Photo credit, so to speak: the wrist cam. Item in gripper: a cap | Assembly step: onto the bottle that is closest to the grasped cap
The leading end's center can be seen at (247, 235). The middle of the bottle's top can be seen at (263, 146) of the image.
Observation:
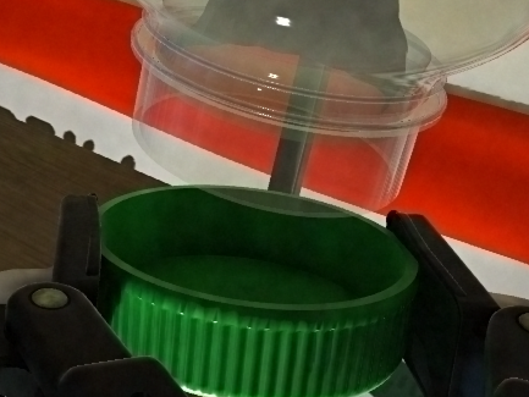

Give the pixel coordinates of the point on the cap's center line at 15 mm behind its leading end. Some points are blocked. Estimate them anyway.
(240, 312)
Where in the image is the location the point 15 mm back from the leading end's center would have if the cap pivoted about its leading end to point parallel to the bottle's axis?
(231, 303)
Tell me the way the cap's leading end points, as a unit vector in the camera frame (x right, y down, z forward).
[0.06, -0.98, -0.18]
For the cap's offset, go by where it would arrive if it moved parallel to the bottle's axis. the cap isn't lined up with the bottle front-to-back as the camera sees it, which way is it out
forward, toward the camera
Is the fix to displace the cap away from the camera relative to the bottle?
Yes
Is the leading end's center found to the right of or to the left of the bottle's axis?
right
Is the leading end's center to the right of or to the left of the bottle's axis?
right
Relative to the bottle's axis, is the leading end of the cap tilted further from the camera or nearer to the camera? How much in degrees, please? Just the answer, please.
further, 10 deg
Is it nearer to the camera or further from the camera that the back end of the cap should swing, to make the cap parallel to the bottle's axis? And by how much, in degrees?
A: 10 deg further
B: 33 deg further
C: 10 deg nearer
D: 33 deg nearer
A
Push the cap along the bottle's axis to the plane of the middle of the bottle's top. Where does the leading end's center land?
(263, 169)
